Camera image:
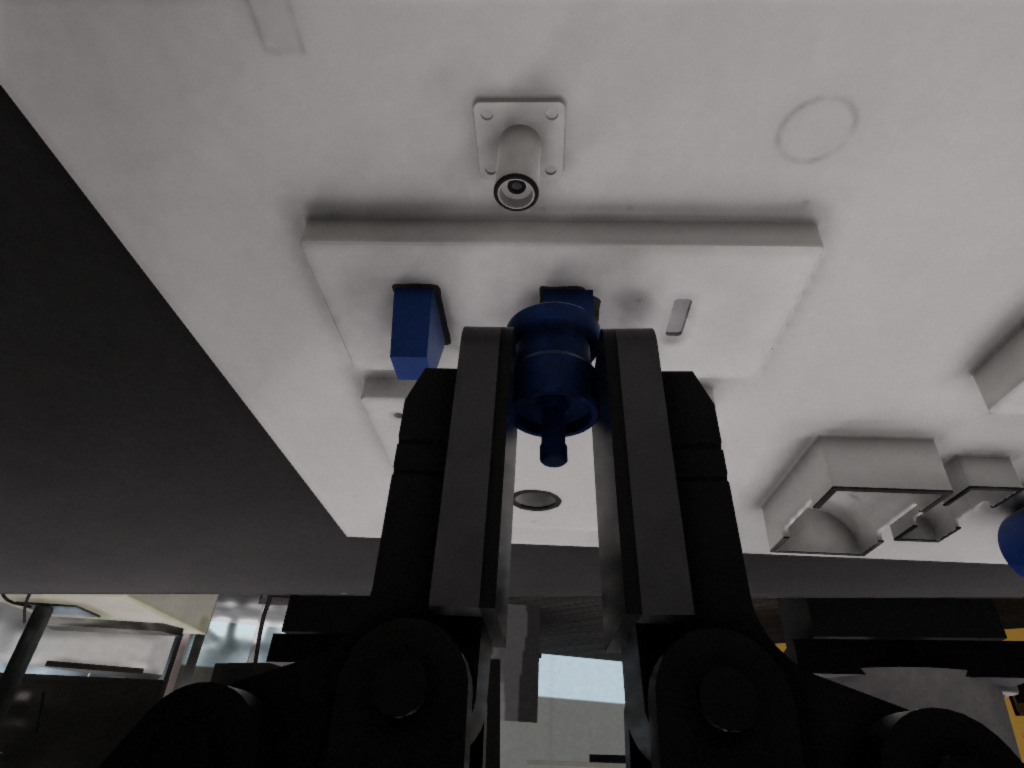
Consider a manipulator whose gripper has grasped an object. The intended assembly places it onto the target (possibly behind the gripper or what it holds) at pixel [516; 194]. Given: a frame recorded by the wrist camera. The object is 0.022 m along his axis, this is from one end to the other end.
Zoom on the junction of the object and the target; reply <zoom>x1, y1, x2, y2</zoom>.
<zoom>290, 20, 820, 550</zoom>
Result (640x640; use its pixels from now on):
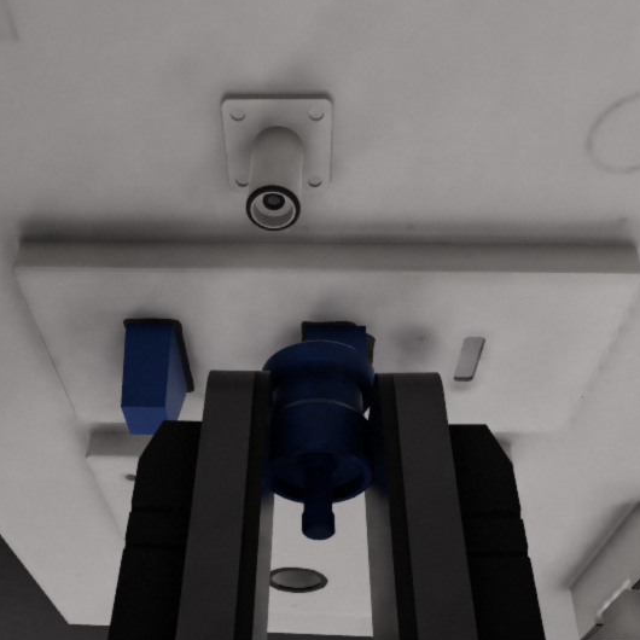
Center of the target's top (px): [272, 210]
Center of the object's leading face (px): [317, 376]
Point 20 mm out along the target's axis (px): [265, 305]
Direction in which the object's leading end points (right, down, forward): [0.04, -0.83, 0.56]
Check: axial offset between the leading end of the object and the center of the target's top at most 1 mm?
No
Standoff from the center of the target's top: 33.1 mm
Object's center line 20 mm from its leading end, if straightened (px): [314, 517]
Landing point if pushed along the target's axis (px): [321, 204]
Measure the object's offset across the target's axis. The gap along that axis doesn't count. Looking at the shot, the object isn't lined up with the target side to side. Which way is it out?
Right
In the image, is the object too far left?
No
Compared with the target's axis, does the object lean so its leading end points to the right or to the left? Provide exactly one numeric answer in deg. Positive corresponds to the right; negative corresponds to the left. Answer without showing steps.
-1
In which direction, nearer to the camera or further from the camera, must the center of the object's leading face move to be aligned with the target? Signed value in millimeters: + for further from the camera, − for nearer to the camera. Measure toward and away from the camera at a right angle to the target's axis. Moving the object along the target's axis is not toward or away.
1.5
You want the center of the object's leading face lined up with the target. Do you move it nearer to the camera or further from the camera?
Further
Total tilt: 1°
